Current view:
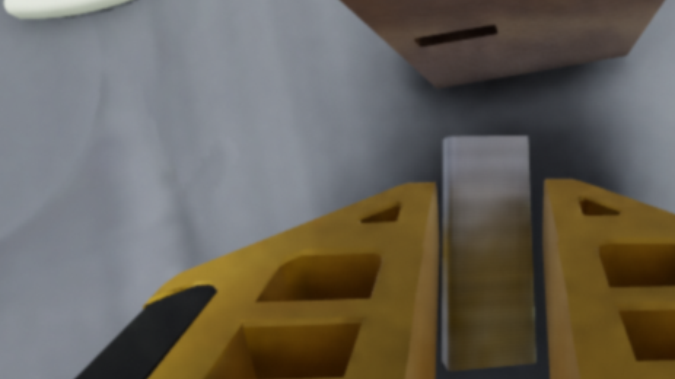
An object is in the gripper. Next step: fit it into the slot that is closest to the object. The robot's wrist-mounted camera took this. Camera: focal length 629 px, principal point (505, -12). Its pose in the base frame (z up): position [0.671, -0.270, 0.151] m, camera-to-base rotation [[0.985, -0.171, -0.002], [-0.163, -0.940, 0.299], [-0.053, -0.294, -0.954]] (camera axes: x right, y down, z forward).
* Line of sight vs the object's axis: 86°
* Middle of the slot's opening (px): (456, 36)
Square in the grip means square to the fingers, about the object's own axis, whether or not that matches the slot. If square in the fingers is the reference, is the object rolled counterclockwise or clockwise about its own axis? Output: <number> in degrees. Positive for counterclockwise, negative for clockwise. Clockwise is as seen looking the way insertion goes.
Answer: -12
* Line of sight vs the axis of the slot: 76°
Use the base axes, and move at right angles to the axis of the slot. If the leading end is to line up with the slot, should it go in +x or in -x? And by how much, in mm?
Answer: 2 mm -x
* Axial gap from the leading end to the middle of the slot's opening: 17 mm
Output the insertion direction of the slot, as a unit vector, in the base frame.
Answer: [0.00, 1.00, 0.00]
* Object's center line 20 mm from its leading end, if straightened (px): (506, 272)
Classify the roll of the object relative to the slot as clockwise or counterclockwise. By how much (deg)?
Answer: 17° clockwise
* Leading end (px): (485, 137)
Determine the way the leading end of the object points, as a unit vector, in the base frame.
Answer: [0.14, 0.99, -0.01]
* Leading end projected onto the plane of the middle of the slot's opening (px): (470, 34)
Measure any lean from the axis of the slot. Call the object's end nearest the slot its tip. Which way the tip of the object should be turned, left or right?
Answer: It should be turned to the left.
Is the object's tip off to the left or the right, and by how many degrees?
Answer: The right, 8°
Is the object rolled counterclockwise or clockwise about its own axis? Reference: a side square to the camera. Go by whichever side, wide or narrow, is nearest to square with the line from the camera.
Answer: Clockwise
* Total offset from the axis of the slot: 2 mm
